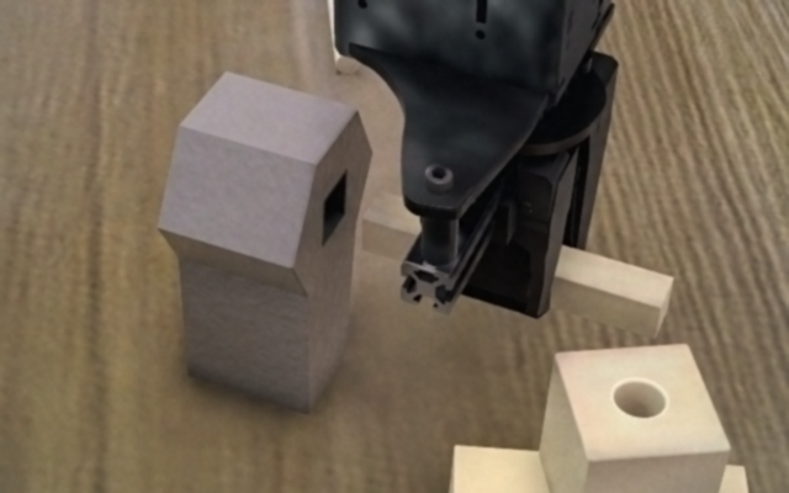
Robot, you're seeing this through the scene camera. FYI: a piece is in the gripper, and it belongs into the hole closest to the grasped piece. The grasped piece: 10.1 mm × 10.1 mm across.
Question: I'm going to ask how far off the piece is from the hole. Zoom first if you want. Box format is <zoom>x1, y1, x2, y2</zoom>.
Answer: <zoom>310, 150, 450, 290</zoom>
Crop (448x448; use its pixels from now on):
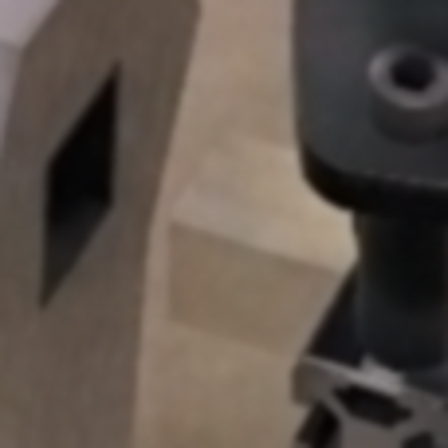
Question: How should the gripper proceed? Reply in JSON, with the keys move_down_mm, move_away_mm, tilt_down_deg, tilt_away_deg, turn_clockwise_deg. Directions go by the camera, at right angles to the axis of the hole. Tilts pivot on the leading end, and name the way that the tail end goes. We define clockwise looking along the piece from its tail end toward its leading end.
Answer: {"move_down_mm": -0.5, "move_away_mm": -3.0, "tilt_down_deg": 0, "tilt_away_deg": 1, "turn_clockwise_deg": 4}
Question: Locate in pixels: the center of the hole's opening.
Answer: (80, 184)
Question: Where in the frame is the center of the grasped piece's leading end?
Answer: (194, 224)
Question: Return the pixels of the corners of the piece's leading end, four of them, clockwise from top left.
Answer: (222, 127), (221, 233), (165, 322), (165, 216)
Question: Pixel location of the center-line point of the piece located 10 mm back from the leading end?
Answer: (324, 264)
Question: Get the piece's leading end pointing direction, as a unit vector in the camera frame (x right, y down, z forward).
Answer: [-0.92, -0.28, 0.27]
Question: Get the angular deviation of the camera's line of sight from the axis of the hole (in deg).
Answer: 73
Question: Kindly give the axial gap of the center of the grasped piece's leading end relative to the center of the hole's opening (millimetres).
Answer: 8
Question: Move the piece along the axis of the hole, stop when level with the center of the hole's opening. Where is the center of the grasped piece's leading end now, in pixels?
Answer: (90, 194)
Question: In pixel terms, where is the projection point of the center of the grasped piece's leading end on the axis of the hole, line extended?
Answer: (184, 215)
